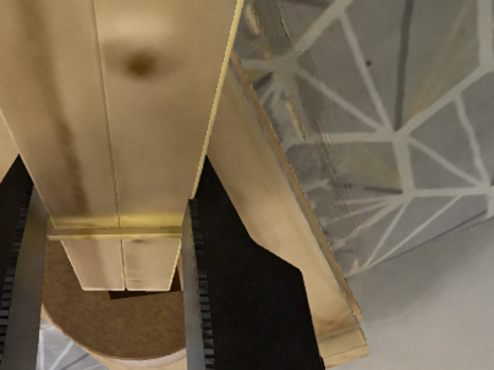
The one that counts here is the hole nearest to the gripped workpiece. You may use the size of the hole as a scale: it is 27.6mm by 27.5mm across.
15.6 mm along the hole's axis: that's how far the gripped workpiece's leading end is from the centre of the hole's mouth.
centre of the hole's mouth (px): (134,251)
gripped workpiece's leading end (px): (122,244)
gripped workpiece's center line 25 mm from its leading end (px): (119,214)
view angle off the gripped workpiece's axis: 16°
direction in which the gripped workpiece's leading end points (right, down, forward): [0.01, 0.32, 0.95]
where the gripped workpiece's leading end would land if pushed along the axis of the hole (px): (127,258)

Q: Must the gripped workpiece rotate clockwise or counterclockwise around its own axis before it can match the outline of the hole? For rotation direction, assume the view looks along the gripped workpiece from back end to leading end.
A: counterclockwise

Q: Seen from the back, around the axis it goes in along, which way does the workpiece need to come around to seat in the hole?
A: Counterclockwise

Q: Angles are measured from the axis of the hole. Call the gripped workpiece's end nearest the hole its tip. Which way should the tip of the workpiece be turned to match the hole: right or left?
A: Right

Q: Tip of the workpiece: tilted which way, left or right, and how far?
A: 4° to the left

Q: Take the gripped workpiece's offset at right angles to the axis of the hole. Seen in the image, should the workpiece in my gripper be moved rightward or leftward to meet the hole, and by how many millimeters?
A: Rightward, 3 mm

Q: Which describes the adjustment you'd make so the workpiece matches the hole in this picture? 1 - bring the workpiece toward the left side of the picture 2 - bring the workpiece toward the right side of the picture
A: 2

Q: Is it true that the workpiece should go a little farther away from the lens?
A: Yes

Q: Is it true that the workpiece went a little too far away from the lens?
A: No
